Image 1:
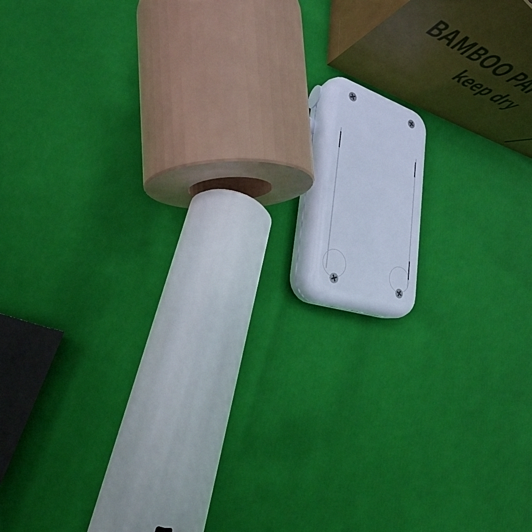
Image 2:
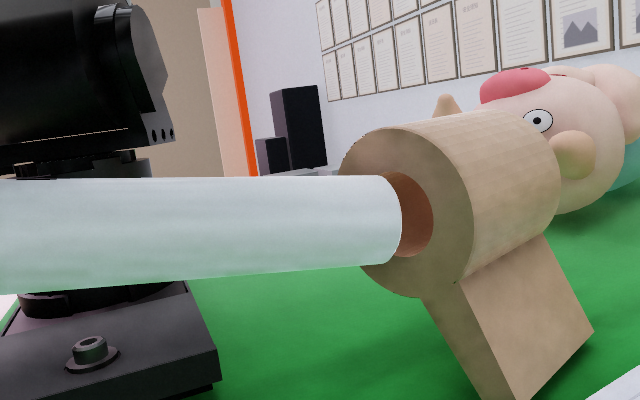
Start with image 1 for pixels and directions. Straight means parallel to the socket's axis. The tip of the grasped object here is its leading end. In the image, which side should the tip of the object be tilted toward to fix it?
Left
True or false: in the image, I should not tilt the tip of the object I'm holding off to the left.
False
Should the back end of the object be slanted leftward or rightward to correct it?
It should be slanted rightward.
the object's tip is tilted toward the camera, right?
no
